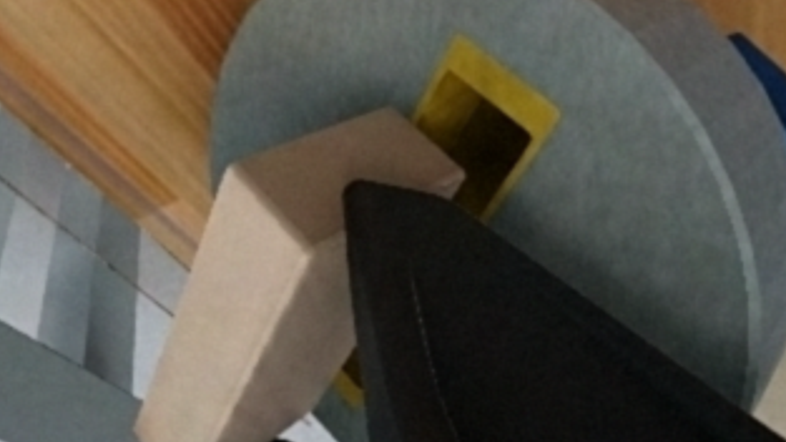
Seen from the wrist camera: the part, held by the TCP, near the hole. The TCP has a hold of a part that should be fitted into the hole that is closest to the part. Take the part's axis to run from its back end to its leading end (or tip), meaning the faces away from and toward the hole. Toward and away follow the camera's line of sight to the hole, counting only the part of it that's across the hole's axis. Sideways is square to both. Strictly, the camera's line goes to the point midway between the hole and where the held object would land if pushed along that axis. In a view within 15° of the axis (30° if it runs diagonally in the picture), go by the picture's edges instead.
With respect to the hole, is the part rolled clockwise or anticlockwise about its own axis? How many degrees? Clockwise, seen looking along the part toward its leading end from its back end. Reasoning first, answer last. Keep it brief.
Across its leading end, its midline runs from (318, 245) to (380, 312)
Matched to the hole, that would run from (318, 246) to (380, 312)
So it's rolled about 1° clockwise
=> 1° clockwise
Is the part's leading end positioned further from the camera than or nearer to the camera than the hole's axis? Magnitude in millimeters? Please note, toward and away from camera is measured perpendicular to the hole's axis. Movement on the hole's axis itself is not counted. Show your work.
Leading end at (348, 278), hole at (397, 252)
Gap along the axis ≈ 6.6 mm
Pushed straight in, it lands at (376, 262)
Its miss has a component of 23.9 px further from the camera
Scale that way ≈ 4.42 px/mm
Offset = 23.9 / 4.42 = 5.4 mm
=> 5.4 mm further
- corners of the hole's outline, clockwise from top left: (447, 67), (535, 137), (360, 391), (306, 328)
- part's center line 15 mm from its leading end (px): (276, 320)
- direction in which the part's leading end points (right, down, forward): [0.70, -0.25, 0.67]
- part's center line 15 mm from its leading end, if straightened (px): (276, 320)
